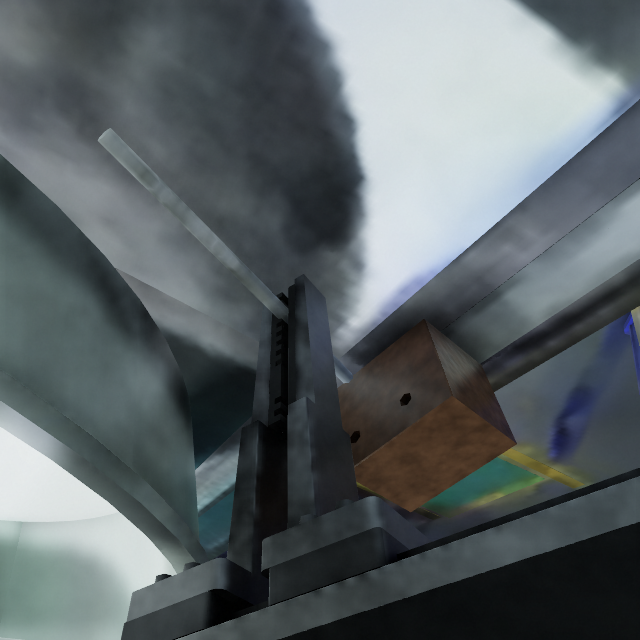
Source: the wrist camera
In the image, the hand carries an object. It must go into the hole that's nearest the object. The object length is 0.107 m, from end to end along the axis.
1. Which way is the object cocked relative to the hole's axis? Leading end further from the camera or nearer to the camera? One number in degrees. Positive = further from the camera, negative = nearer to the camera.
7
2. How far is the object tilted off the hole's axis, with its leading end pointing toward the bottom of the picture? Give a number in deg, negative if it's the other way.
9
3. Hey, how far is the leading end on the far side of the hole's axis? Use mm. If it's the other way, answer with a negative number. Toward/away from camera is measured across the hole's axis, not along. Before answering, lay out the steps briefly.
Leading end at (347, 378), hole at (405, 399)
Gap along the axis ≈ 21.9 mm
Pushed straight in, it lands at (390, 407)
Its miss has a component of 8.2 px further from the camera
Scale that way ≈ 1.78 px/mm
Offset = 8.2 / 1.78 = 4.6 mm
Answer: 4.6
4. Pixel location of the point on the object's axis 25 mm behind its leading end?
(305, 335)
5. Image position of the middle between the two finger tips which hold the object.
(294, 299)
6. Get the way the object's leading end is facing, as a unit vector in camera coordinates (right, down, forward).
[0.57, 0.60, 0.56]
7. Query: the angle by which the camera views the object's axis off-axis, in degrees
50
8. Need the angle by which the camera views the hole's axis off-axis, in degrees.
51
